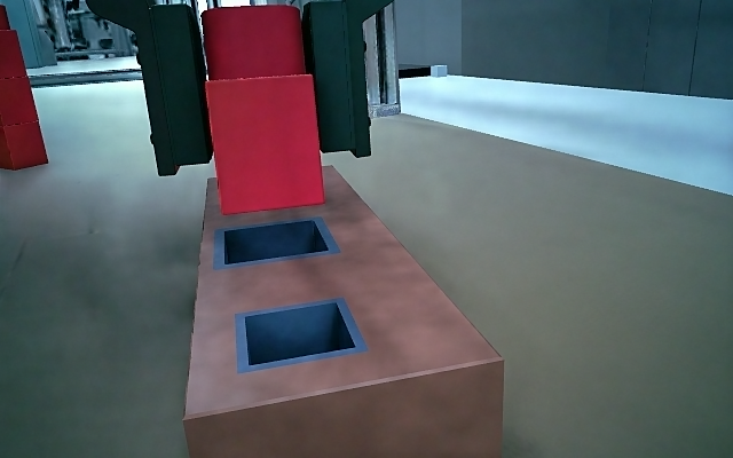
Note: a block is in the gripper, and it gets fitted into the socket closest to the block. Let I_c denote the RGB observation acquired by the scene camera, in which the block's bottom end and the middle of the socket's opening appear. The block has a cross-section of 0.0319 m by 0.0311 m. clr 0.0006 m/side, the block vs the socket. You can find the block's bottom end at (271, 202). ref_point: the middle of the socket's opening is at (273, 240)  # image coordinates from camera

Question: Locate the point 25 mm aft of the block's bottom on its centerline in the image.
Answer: (262, 125)
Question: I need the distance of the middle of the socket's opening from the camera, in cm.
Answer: 19.3 cm
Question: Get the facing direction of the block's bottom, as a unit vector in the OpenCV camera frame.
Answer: [0.08, 0.98, 0.19]
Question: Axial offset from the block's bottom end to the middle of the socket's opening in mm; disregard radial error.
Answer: 13.1 mm
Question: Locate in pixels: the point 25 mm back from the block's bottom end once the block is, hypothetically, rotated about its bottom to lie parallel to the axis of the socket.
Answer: (262, 126)
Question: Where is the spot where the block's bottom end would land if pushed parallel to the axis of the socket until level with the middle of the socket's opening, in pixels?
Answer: (275, 240)
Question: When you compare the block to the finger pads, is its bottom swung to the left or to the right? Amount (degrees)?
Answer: 0°
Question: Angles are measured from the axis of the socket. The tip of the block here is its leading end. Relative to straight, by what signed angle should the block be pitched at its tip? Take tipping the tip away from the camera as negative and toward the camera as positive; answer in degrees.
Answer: -8°
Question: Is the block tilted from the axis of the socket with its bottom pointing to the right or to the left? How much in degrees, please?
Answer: 0°
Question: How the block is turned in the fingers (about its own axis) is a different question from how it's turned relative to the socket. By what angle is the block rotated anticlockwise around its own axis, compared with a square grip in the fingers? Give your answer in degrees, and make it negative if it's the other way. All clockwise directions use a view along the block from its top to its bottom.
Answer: 1
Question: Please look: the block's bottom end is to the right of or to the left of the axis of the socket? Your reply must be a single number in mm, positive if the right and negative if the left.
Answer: 0.7
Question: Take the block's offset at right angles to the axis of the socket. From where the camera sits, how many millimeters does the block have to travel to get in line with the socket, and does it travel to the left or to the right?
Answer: 0.7 mm, to the left
